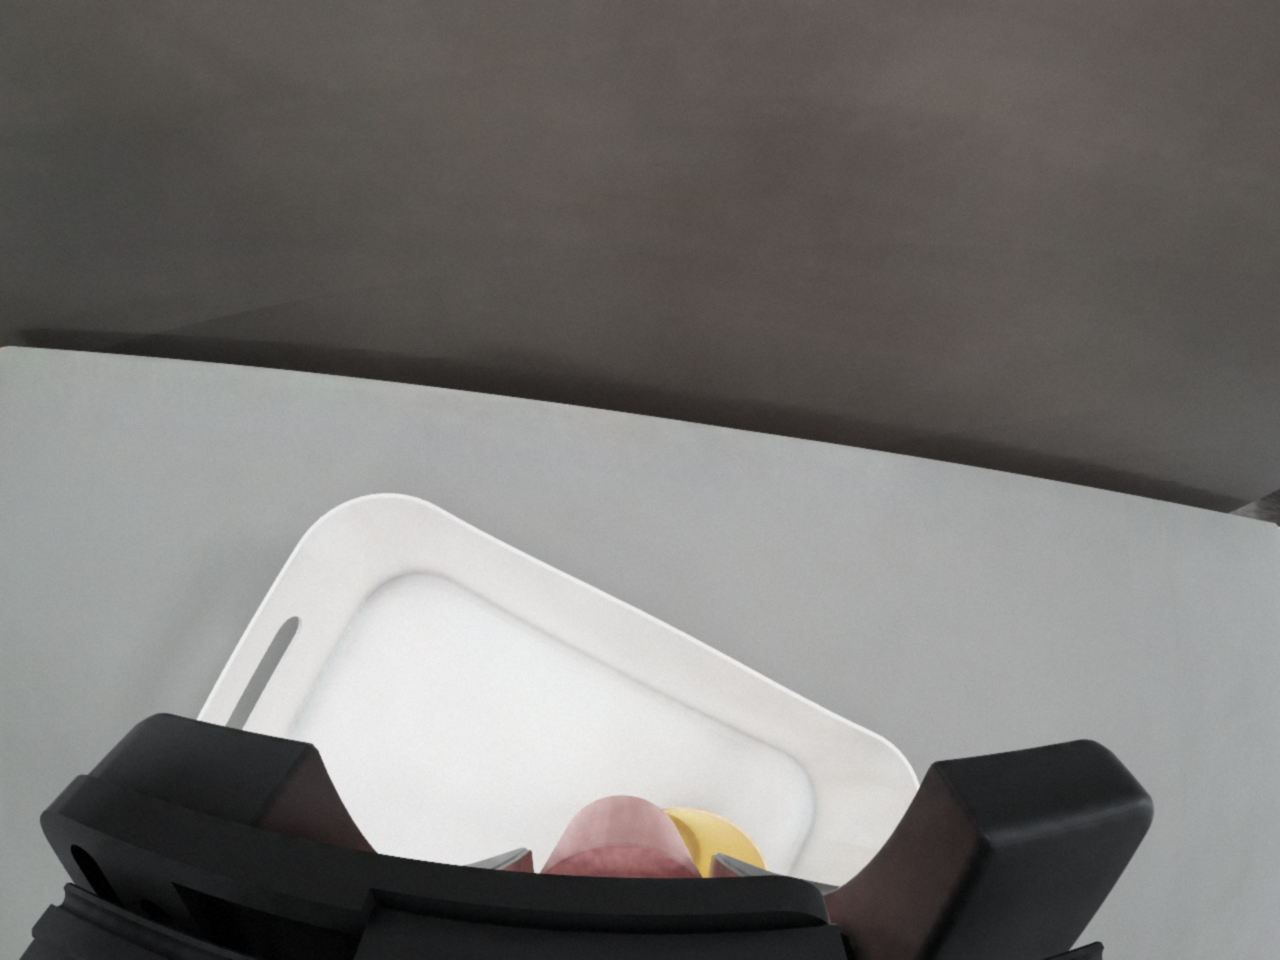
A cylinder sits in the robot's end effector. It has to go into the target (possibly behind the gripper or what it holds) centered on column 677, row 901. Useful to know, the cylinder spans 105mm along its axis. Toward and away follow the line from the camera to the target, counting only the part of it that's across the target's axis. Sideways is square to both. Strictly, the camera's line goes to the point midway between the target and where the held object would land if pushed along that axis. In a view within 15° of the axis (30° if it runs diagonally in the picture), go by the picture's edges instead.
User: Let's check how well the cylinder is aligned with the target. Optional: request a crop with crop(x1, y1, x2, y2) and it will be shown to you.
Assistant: crop(460, 490, 930, 960)
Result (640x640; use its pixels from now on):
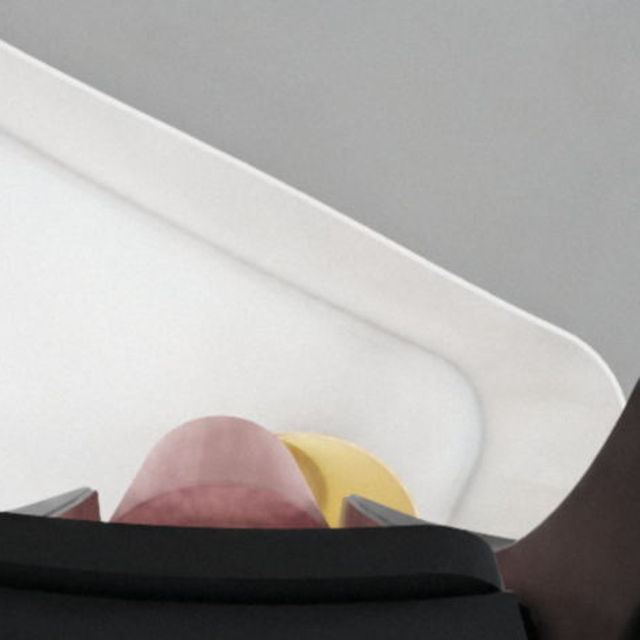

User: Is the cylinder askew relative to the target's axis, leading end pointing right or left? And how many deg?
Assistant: right, 6°

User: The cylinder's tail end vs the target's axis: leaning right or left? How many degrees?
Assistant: left, 6°
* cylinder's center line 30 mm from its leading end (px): [219, 516]
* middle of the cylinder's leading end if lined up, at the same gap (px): [301, 565]

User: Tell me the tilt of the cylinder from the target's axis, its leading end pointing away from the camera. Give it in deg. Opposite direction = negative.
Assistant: +5

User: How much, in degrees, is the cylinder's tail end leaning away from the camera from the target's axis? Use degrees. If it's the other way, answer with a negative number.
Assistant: -5
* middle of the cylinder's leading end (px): [220, 493]
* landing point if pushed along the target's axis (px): [217, 488]
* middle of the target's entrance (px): [296, 559]

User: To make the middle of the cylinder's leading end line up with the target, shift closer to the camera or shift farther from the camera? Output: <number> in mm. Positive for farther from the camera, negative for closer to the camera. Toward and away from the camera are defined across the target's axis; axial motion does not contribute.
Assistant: +30.9

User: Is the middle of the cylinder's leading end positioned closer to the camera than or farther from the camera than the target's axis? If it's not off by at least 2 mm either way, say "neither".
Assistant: closer
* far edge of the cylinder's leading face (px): [264, 556]

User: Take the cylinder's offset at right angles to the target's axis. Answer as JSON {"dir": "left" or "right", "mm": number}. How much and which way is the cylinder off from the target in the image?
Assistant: {"dir": "left", "mm": 6.4}

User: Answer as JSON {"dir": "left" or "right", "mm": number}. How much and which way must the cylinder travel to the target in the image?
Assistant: {"dir": "right", "mm": 6.4}
